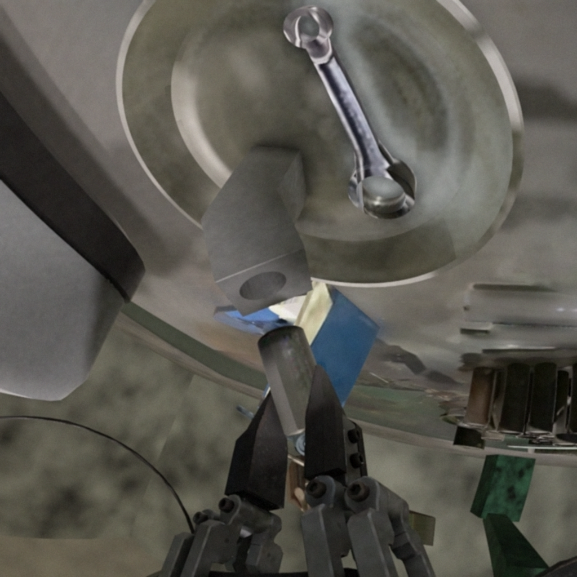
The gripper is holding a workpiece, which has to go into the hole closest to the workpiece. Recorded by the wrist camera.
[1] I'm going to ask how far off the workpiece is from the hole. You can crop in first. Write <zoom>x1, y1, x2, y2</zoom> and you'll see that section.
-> <zoom>150, 240, 350, 440</zoom>
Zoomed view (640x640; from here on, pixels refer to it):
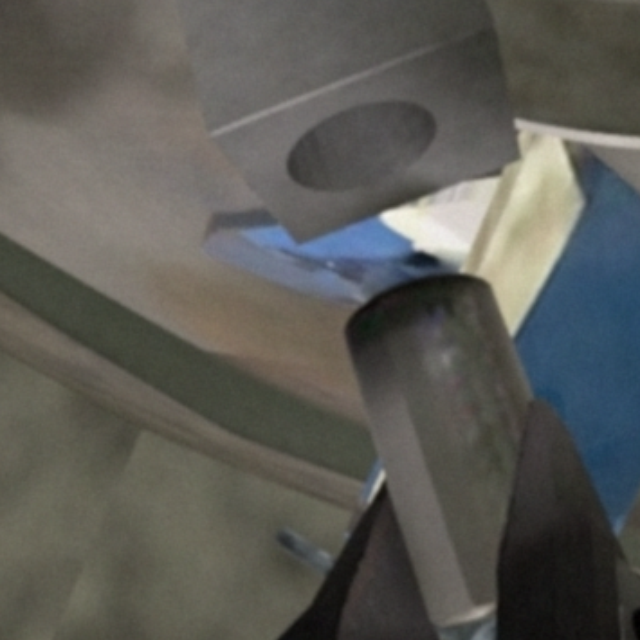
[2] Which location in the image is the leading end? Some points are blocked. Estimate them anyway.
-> [417, 309]
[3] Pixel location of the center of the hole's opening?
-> [362, 148]
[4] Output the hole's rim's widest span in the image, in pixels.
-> 157 px
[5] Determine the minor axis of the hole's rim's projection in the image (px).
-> 79 px
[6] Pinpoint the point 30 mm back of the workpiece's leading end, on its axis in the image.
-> [479, 491]
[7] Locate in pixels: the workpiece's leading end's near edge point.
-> [405, 276]
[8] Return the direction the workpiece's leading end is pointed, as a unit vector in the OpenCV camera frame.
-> [-0.30, -0.79, 0.54]
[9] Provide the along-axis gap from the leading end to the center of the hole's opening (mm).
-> 30 mm
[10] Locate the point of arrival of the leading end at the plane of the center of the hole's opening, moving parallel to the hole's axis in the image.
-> [360, 148]
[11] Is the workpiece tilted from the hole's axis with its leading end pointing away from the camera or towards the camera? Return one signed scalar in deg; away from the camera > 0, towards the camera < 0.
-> +4.2
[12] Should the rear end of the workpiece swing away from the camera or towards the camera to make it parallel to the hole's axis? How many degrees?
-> Away, 4.2°
